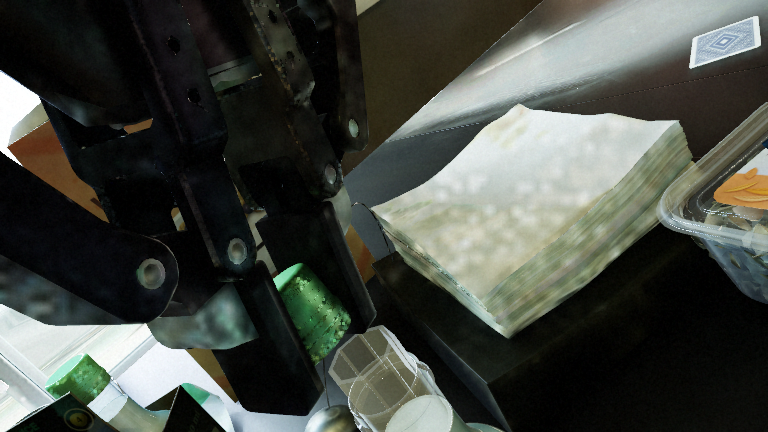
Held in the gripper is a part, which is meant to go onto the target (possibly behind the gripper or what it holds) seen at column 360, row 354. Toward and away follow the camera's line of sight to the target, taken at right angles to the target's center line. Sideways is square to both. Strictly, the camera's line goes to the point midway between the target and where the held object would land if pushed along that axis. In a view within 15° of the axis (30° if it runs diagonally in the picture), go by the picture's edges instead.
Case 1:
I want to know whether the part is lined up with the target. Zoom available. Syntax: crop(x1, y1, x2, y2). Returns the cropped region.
crop(220, 232, 420, 432)
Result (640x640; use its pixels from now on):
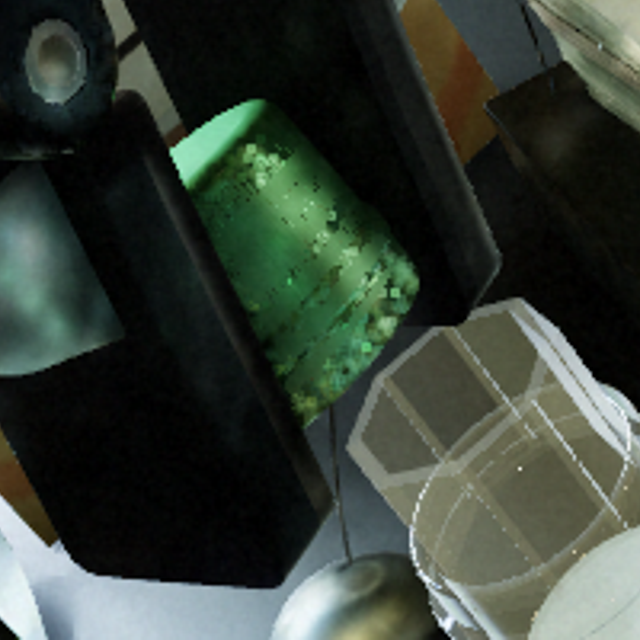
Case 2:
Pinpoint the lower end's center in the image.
(303, 371)
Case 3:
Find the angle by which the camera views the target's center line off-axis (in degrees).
57.8°
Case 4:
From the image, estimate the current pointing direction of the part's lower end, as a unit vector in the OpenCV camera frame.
[0.62, 0.77, 0.17]
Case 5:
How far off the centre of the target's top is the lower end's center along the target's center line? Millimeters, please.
8.9 mm
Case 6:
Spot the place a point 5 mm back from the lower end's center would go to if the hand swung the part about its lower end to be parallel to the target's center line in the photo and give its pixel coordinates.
(269, 328)
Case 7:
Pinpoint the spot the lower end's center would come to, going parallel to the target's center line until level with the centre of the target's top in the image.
(362, 444)
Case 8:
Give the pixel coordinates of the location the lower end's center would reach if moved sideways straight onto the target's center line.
(393, 316)
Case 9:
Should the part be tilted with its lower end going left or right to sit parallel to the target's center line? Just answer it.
left
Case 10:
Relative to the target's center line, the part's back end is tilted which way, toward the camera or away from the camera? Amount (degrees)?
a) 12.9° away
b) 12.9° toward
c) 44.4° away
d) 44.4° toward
a
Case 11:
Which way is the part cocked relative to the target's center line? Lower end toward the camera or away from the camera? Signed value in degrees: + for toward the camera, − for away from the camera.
12.9
